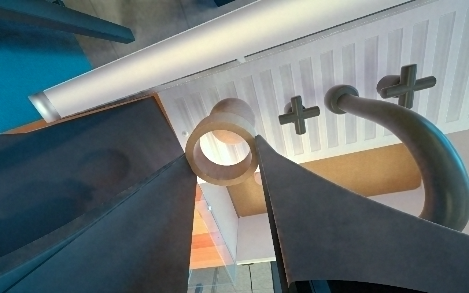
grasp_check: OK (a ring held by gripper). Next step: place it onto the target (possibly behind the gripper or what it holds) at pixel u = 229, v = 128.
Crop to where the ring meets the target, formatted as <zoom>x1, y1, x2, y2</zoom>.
<zoom>170, 80, 280, 190</zoom>
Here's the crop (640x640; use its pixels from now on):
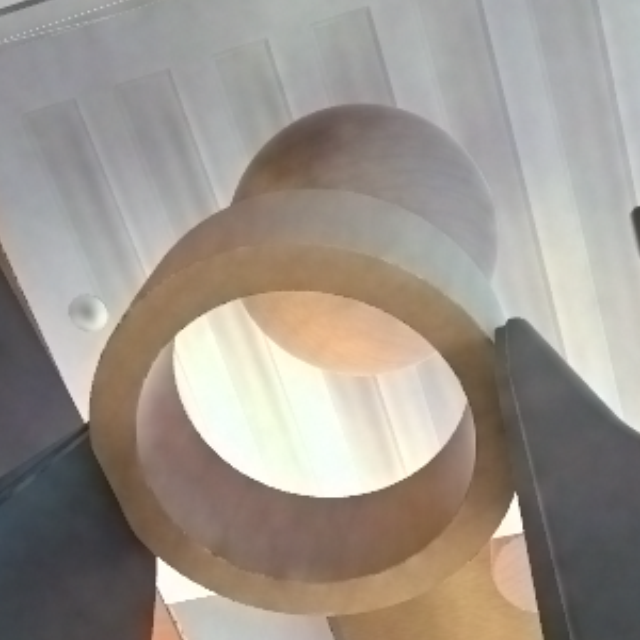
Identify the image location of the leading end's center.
(321, 373)
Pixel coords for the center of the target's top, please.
(349, 284)
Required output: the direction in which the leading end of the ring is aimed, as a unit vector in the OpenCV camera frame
[0.05, -0.47, 0.88]
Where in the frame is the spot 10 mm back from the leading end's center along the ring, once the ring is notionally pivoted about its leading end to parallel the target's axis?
(308, 414)
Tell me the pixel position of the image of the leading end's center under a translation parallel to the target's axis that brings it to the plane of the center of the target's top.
(347, 288)
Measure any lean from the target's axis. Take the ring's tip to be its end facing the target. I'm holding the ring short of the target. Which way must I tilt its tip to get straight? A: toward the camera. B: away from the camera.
B
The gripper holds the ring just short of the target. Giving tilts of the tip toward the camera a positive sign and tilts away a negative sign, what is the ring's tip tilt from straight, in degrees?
+3.1°
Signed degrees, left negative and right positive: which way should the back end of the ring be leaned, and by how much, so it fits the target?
-2.3°
